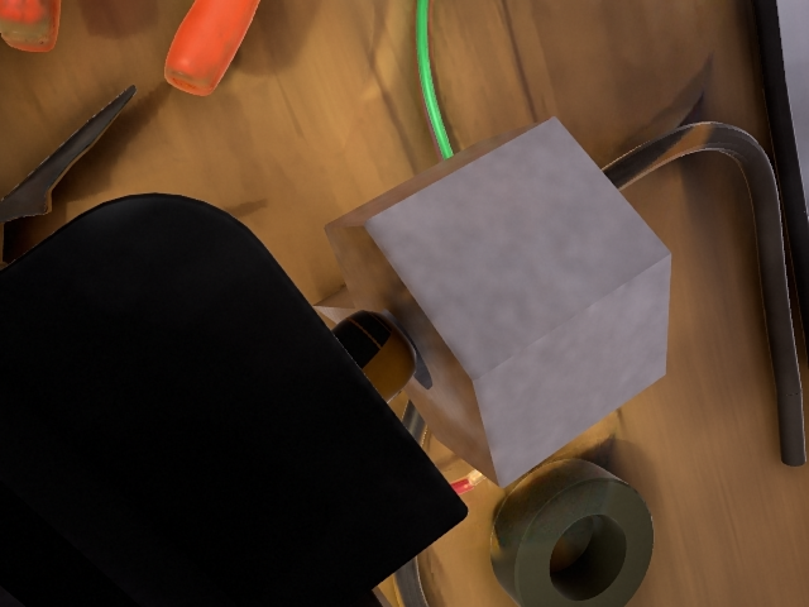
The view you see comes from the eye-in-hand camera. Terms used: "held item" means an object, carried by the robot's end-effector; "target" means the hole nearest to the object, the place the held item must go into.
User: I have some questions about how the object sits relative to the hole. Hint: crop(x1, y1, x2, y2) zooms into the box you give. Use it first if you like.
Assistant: crop(300, 220, 510, 430)
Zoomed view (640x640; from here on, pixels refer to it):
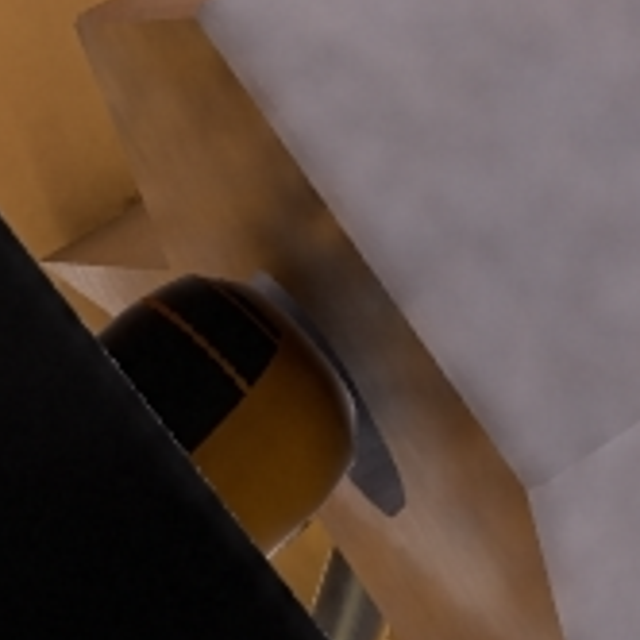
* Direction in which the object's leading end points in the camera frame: [0.73, -0.64, 0.24]
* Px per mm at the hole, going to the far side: 3.5
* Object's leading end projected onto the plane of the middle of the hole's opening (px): (310, 337)
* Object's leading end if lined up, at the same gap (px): (317, 400)
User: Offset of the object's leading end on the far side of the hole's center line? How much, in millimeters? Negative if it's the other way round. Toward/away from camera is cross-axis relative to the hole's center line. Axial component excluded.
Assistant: -5
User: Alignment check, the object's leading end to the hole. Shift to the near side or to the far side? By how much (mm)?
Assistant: Far side, 5 mm
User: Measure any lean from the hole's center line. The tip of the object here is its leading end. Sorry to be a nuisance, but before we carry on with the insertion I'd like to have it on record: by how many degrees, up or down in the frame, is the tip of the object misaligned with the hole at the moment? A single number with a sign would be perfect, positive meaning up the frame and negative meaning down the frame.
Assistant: +10°
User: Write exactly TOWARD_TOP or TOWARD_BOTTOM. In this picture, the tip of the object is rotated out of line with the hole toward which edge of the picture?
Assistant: TOWARD_TOP
